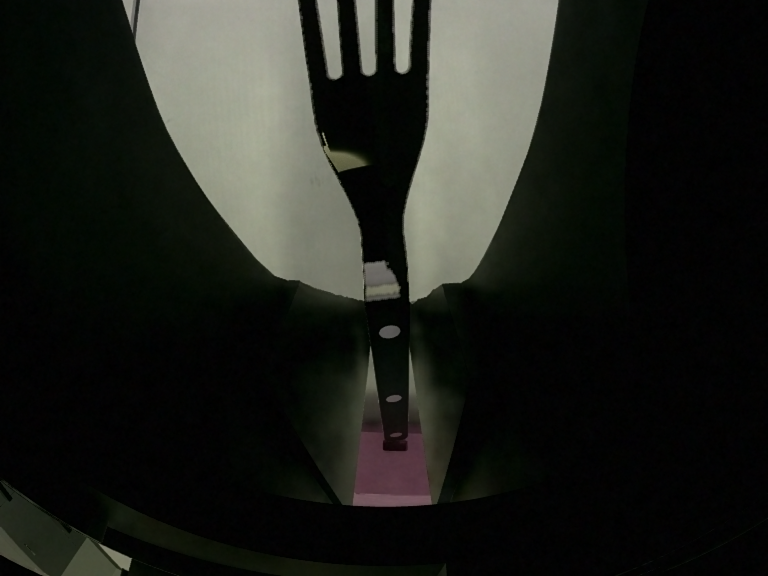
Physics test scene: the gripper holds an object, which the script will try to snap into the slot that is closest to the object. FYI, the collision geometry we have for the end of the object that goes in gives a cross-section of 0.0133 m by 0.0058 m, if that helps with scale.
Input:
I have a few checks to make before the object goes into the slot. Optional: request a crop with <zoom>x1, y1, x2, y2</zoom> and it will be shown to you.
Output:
<zoom>340, 380, 440, 480</zoom>
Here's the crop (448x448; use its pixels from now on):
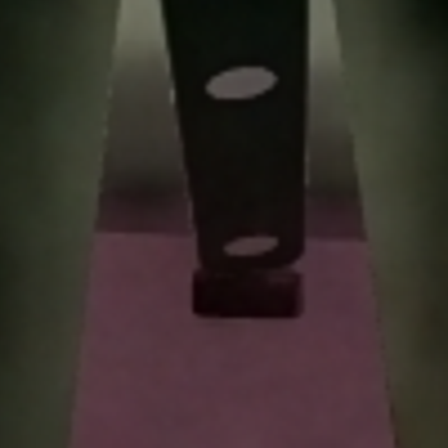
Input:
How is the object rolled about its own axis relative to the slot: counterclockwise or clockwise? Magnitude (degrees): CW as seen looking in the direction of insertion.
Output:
Counterclockwise, 9 deg
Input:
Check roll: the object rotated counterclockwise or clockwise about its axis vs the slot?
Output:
Counterclockwise
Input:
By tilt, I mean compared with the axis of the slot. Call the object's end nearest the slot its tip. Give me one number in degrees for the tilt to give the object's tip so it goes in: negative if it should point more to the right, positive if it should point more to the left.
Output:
+3°
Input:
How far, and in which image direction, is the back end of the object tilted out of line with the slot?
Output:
3° to the left
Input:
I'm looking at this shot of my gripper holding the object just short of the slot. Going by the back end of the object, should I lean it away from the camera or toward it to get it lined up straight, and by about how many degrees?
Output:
Away from the camera, 6°
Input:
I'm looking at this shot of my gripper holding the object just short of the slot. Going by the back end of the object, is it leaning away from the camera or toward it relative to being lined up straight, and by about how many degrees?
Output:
Toward the camera, 6°
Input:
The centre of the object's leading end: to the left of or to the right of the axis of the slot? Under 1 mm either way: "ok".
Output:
ok
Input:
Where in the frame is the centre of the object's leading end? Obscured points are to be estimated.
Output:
(250, 256)
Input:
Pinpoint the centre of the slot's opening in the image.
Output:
(247, 293)
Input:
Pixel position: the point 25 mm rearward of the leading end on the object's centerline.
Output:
(246, 185)
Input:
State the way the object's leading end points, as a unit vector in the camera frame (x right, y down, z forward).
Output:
[0.05, 0.69, 0.73]
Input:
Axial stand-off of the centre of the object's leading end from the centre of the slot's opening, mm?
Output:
12.3 mm
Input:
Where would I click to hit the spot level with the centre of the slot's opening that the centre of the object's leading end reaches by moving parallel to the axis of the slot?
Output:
(245, 293)
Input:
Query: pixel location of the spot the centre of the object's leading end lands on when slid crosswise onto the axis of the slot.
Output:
(252, 257)
